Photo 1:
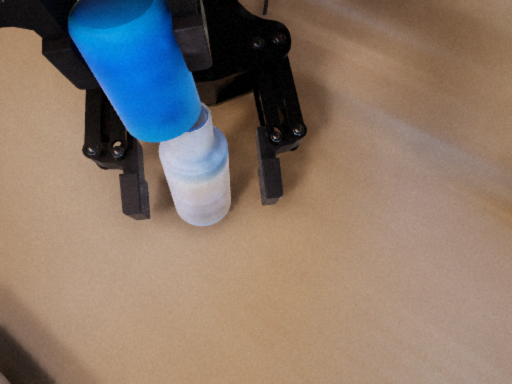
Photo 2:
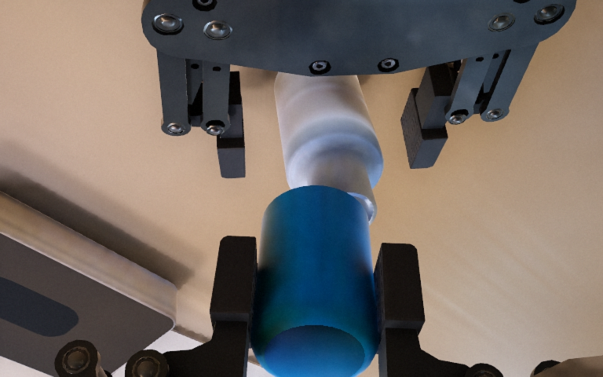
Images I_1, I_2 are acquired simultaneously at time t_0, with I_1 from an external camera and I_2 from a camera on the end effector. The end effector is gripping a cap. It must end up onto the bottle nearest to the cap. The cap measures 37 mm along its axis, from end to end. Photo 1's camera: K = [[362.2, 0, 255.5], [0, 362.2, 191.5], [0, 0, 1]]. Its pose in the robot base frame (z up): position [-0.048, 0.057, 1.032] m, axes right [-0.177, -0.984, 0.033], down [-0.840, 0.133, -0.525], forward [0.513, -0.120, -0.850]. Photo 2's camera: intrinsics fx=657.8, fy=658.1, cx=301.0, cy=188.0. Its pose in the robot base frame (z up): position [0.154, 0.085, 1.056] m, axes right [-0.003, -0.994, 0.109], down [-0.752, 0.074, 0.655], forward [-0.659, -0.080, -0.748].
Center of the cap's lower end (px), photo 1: [162, 111]
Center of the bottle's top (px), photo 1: [187, 116]
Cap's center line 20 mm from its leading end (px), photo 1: [140, 62]
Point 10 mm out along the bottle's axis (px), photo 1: [183, 94]
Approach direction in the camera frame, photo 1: [-0.03, 0.53, 0.85]
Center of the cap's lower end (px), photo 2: [315, 226]
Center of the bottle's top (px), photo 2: [345, 213]
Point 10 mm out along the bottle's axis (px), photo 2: [352, 242]
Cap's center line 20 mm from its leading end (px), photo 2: [314, 289]
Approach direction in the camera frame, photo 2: [-0.11, -0.65, 0.75]
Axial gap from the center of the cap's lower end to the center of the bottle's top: 3 mm
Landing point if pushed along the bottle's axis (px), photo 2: [313, 216]
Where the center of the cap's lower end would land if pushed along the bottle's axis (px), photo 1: [164, 118]

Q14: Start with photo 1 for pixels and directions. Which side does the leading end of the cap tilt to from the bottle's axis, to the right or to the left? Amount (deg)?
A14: Right, 7.3 deg

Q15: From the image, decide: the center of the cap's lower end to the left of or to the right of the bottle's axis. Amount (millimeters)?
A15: Left, 8 mm

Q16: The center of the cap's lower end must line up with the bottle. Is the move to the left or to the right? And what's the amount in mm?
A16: Right, 8 mm
